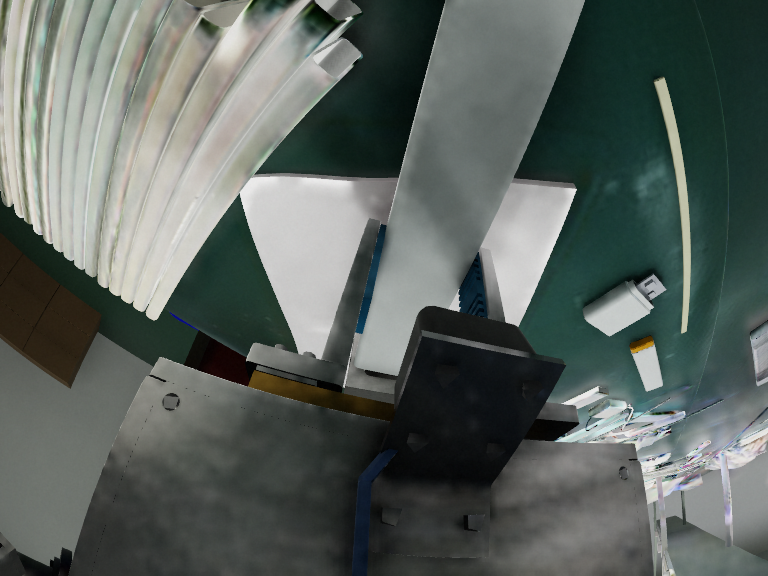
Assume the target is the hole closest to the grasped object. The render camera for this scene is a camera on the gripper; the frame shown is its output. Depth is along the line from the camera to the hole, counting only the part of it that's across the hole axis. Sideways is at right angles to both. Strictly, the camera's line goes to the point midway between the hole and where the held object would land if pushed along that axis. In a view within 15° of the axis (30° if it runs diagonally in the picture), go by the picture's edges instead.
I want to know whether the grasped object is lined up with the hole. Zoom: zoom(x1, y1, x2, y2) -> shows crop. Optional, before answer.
zoom(250, 200, 500, 450)
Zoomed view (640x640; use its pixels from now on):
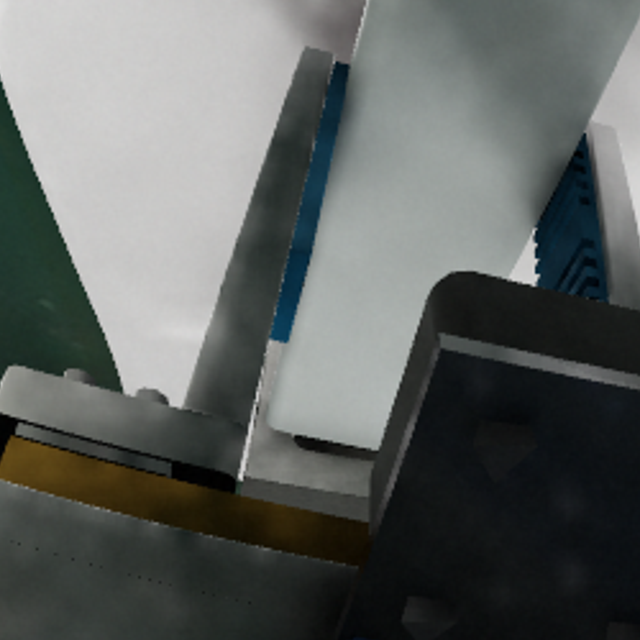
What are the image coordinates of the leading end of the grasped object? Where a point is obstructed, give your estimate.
[342, 423]
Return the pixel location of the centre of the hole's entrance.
[371, 438]
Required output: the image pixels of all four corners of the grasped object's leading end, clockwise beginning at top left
[270, 389], [418, 419], [415, 457], [262, 427]
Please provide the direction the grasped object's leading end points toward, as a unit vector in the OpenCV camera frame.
[-0.19, 0.66, 0.72]
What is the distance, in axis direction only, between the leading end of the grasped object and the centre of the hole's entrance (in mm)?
3.4
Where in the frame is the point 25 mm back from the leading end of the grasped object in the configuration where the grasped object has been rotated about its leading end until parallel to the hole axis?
[358, 381]
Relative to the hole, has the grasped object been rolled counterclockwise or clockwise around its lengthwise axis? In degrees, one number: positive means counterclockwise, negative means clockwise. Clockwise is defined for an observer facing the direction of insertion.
-1
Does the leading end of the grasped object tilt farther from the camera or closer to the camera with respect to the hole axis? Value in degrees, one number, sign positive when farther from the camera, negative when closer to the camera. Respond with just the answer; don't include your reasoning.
-5
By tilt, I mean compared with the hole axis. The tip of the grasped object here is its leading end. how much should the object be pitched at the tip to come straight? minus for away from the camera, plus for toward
-5°
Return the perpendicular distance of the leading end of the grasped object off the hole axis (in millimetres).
8.7
